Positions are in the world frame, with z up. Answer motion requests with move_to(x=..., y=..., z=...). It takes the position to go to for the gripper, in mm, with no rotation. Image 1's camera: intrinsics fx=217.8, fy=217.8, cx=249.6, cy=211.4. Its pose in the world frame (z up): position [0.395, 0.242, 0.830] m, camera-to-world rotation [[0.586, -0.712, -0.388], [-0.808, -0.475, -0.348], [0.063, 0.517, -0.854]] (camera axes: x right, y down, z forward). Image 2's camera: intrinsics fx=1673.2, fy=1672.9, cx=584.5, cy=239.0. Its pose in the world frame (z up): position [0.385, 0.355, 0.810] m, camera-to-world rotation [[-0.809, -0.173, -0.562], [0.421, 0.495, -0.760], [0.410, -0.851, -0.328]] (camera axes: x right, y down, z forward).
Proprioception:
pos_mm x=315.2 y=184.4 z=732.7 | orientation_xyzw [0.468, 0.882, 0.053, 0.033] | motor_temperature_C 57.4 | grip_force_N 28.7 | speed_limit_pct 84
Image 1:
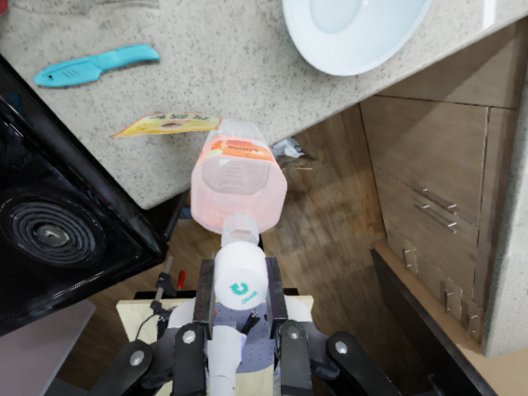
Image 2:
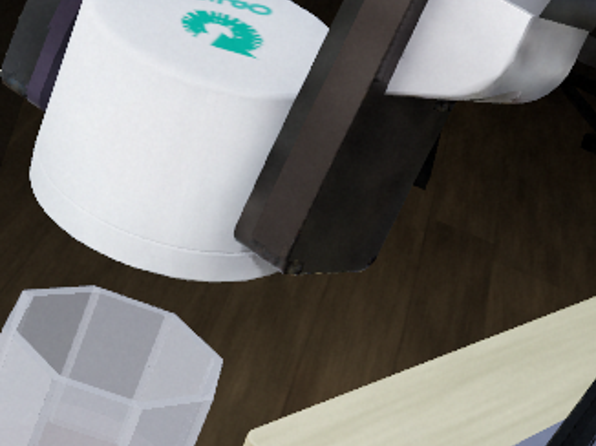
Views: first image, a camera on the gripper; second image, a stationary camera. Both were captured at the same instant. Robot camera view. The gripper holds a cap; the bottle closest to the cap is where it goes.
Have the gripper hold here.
move_to(x=315.2, y=184.4, z=732.7)
